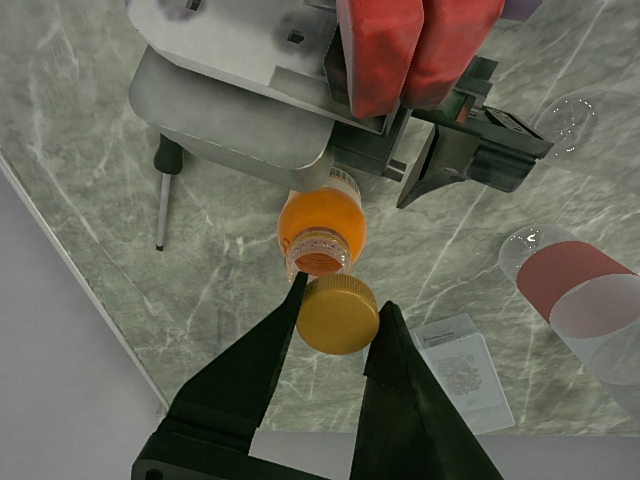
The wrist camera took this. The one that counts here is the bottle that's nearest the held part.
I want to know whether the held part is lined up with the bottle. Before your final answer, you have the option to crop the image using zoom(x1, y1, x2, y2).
zoom(260, 230, 430, 400)
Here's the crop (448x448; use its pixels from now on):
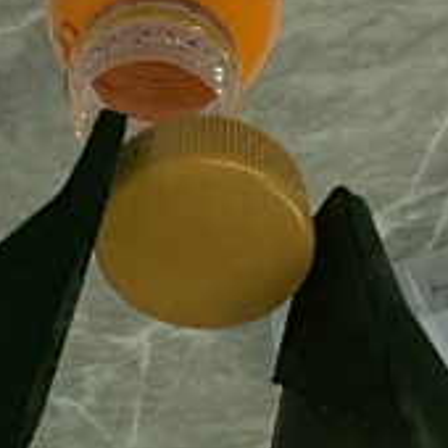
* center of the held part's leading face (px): x=202, y=204
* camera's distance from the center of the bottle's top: 15.3 cm
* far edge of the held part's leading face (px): x=197, y=284
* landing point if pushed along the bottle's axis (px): x=202, y=143

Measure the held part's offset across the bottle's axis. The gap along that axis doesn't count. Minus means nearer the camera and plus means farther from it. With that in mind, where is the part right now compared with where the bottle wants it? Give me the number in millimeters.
+5.1 mm

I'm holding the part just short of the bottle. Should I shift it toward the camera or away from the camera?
I should shift it toward the camera.
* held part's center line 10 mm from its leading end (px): x=202, y=239
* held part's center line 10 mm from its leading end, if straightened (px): x=202, y=244

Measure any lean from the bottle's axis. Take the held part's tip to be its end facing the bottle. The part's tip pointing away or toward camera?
away
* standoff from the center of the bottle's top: 18.2 mm
